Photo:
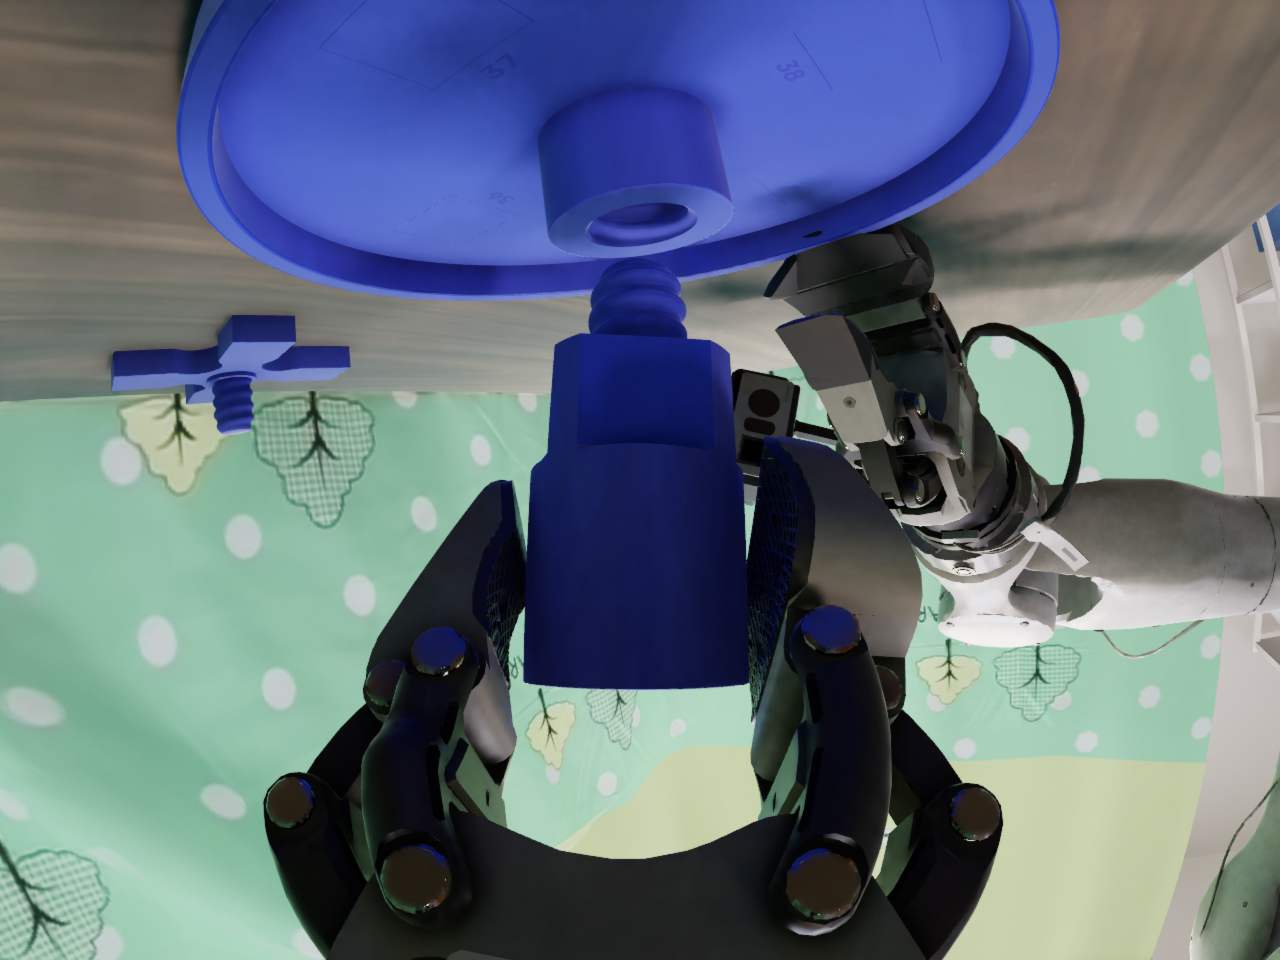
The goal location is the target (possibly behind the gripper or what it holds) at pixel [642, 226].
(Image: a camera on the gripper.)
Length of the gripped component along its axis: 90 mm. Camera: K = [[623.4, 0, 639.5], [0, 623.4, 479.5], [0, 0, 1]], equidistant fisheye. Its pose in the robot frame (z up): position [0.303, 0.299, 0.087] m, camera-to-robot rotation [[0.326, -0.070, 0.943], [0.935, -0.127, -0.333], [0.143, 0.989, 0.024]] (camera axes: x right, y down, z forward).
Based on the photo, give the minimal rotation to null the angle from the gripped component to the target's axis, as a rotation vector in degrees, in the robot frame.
[-2, 20, 0]

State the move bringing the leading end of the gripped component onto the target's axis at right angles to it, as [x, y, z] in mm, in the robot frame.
[-2.5, 3.8, 0.0]

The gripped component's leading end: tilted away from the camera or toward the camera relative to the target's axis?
Away

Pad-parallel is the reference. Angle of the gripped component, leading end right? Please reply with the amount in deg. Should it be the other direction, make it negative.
1

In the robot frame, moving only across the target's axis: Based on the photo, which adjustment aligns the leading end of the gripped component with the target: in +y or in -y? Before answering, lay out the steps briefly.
Move right ≈ 2.9 mm, along [0.28, 0.96, 0.00]
Move away from the camera ≈ -3.5 mm, along [0.96, -0.28, 0.00]
y: 2.9 × 0.96 + -3.5 × -0.28 = 3.8 mm
=> +y

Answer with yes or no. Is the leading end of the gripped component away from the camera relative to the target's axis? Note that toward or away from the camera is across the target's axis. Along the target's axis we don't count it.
Yes

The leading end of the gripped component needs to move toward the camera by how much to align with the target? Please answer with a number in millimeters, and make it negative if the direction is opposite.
3.5

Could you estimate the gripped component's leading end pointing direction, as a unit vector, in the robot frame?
[0.34, 0.03, -0.94]
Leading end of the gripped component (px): x=637, y=277
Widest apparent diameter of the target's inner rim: 110 px
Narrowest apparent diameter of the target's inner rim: 40 px
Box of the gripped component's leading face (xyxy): [599, 255, 674, 298]
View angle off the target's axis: 68°
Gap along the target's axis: 11.4 mm
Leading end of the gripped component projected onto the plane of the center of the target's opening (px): x=630, y=233
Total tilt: 20°
